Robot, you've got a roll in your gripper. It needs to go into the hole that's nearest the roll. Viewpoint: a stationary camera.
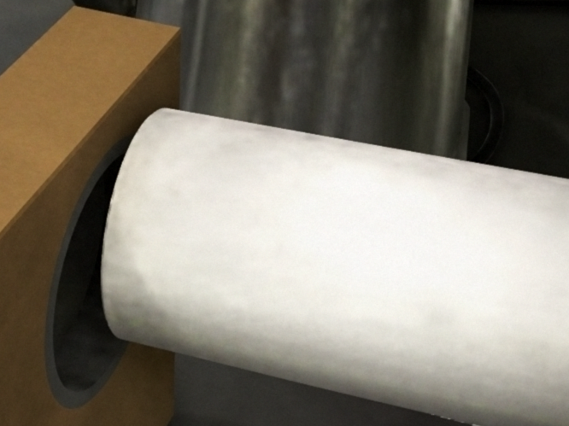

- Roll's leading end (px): [143, 224]
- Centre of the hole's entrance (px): [108, 272]
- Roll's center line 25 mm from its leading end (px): [229, 241]
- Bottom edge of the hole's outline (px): [76, 392]
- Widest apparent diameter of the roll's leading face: 235 px
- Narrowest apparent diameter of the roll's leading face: 70 px
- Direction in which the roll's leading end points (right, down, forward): [-0.94, -0.20, 0.28]
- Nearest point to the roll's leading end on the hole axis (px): [132, 279]
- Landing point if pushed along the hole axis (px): [119, 217]
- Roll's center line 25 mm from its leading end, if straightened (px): [227, 245]
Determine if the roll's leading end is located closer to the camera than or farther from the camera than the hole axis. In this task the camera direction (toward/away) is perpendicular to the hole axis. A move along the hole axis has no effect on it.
Closer
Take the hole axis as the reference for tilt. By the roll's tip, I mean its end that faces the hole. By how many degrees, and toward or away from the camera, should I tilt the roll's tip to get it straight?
1.6 degrees, away from the camera.
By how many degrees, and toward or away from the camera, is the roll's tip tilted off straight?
1.6 degrees, toward the camera.
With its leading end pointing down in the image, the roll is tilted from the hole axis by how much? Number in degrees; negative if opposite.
+3.1
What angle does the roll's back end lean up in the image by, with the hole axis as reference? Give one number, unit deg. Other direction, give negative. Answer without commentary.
+3.1
